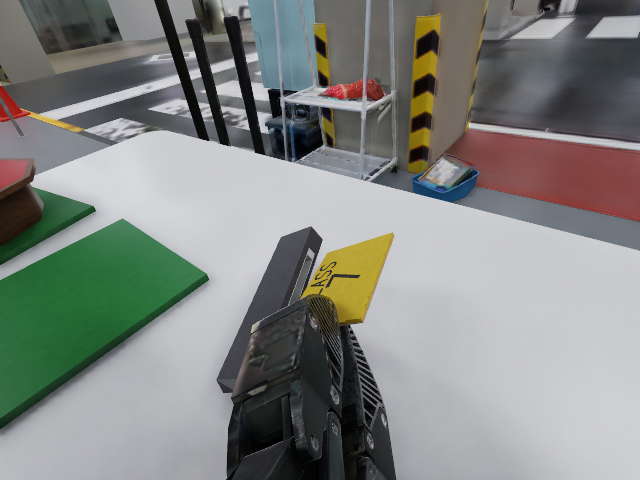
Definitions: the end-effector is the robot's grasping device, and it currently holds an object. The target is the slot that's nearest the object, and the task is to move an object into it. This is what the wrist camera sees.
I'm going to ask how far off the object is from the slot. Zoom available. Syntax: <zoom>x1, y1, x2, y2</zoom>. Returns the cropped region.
<zoom>220, 190, 420, 390</zoom>
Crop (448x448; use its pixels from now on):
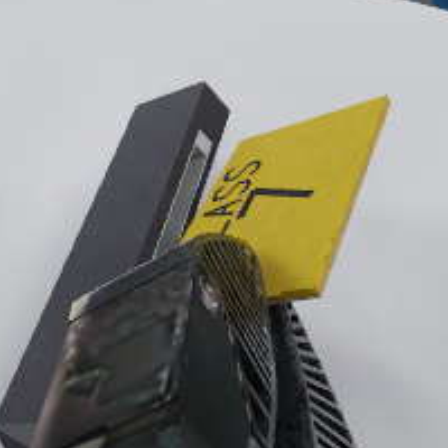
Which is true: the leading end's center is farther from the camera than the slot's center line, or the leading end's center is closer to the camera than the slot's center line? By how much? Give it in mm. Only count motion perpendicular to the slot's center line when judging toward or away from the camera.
farther, 3.5 mm
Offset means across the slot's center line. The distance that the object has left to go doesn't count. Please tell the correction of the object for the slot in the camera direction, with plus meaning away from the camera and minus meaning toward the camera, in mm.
-3.5 mm
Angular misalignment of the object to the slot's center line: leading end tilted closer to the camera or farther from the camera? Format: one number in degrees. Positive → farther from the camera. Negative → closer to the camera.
0
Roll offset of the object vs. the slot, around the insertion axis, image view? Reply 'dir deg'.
cw 13
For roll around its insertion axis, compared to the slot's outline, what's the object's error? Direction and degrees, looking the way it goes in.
Clockwise 13°
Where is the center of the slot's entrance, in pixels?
(164, 252)
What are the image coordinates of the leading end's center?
(197, 221)
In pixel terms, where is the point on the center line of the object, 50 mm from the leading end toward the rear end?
(359, 181)
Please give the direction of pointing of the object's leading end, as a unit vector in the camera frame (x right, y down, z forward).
[-0.78, 0.27, 0.57]
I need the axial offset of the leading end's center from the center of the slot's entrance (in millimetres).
10.6 mm
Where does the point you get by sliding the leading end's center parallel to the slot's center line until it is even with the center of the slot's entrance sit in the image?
(168, 227)
